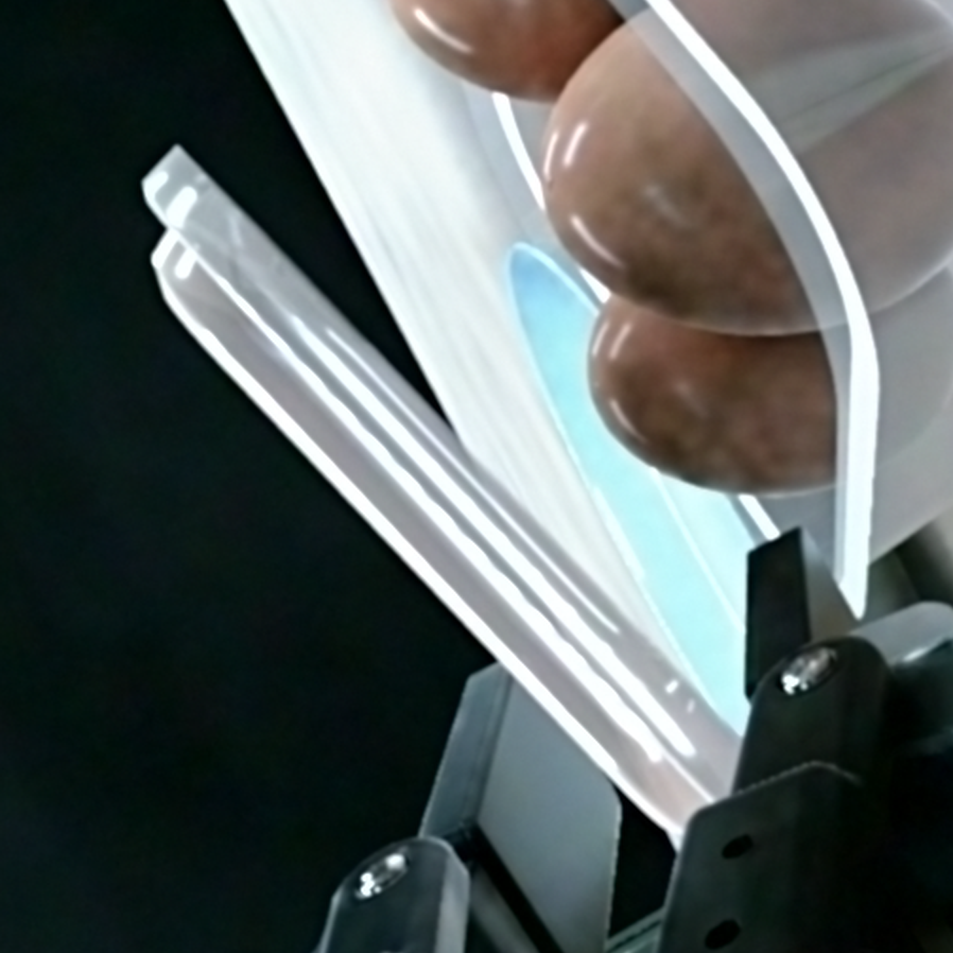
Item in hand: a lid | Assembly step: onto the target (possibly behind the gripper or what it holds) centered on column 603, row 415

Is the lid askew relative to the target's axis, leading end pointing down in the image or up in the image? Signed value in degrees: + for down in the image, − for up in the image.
-15
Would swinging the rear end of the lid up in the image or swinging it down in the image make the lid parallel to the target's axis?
up
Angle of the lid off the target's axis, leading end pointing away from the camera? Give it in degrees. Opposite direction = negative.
-4
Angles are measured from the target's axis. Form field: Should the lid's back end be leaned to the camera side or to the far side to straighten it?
The back end should be leaned 4° to the camera side.
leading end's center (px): (494, 477)
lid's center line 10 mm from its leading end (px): (439, 530)
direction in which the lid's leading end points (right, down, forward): [0.72, -0.69, 0.04]
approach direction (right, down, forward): [0.88, -0.47, 0.10]
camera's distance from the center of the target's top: 20.5 cm
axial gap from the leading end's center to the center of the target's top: 16.4 mm
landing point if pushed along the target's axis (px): (604, 417)
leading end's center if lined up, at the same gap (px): (493, 475)
